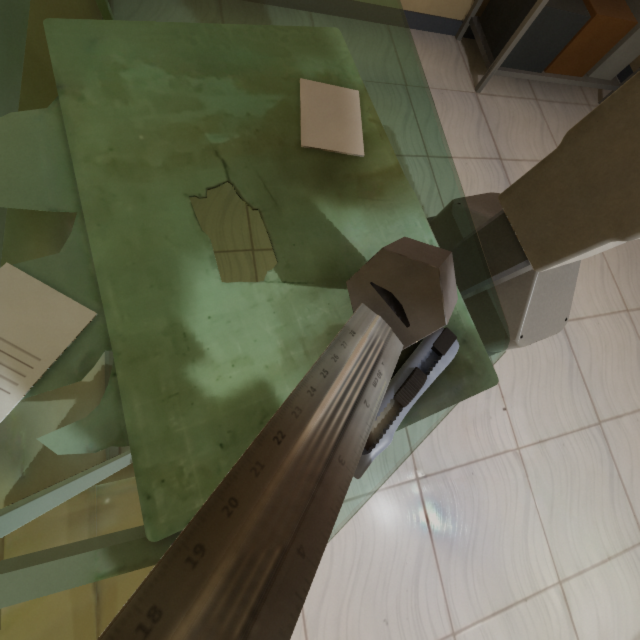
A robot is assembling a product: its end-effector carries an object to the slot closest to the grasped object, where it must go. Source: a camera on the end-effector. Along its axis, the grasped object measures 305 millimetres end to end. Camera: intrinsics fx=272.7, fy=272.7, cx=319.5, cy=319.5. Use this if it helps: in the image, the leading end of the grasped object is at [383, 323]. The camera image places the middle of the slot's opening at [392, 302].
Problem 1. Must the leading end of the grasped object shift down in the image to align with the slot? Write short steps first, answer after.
Leading end at [383, 323], slot at [392, 302]
Gap along the axis ≈ 27.6 mm
Pushed straight in, it lands at [399, 305]
Its miss has a component of 2.3 px down in the image
Scale that way ≈ 1.54 px/mm
Offset = 2.3 / 1.54 = 1.5 mm
Answer: No
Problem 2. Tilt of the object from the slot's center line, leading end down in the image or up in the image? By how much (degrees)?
Up, 4°
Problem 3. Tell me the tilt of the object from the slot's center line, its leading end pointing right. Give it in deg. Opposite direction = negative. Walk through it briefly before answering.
Leading end at [383, 323]
50 mm back along its center line: [350, 384]
If it were straight, that would be at [339, 373]
The difference has a component of 11.2 px right
At about 2.48 px/mm, that's 11.2 / 2.48 = 4.5 mm
Its rear end leans asin(4.5 / 50) = 5° that way, so its leading end points left
Answer: -5
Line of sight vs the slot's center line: 26°
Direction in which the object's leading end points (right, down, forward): [0.44, -0.46, 0.77]
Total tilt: 7°
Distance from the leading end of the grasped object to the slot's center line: 4.8 mm
